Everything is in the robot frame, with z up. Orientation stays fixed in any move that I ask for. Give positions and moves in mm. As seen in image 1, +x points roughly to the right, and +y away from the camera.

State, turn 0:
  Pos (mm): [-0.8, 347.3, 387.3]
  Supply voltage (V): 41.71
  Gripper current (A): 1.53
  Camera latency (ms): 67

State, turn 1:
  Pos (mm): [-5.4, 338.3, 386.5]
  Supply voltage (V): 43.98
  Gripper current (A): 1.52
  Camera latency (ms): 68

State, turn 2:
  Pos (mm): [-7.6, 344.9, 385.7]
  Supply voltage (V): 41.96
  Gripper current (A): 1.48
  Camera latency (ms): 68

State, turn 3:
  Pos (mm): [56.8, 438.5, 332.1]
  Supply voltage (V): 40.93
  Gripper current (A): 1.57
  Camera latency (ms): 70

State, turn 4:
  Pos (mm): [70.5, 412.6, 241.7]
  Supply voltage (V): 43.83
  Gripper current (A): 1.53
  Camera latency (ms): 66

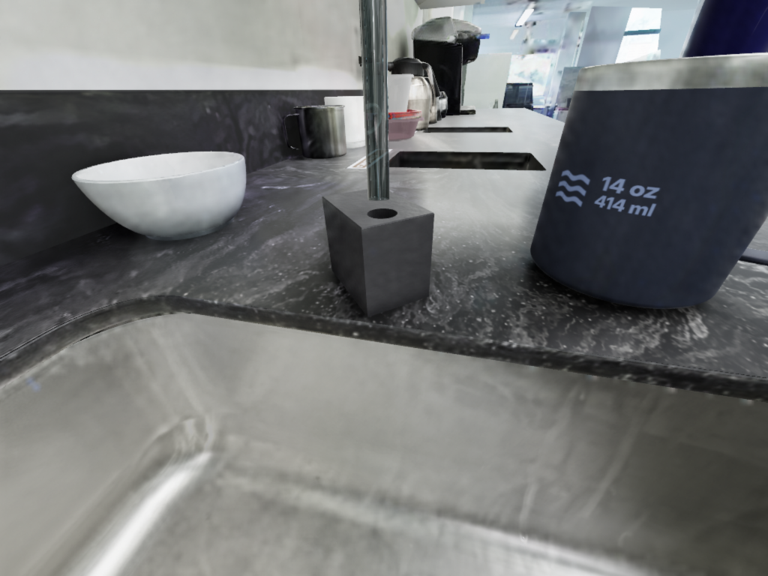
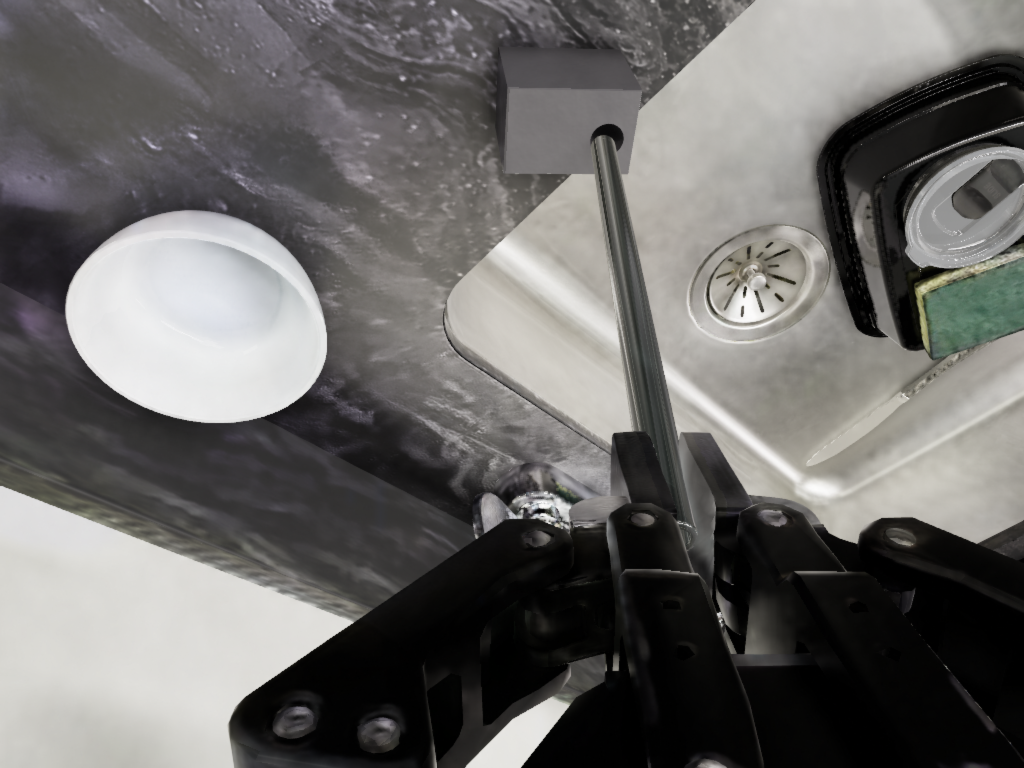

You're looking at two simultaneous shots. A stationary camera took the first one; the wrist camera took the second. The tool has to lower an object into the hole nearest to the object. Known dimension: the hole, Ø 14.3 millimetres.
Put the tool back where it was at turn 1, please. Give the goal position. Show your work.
Now at [70.5, 412.6, 241.7]
Move by [-75.9, -74.3, 144.8]
x: 70.5 - 75.9 = -5.4
y: 412.6 - 74.3 = 338.3
z: 241.7 + 144.8 = 386.5
Answer: [-5.4, 338.3, 386.5]
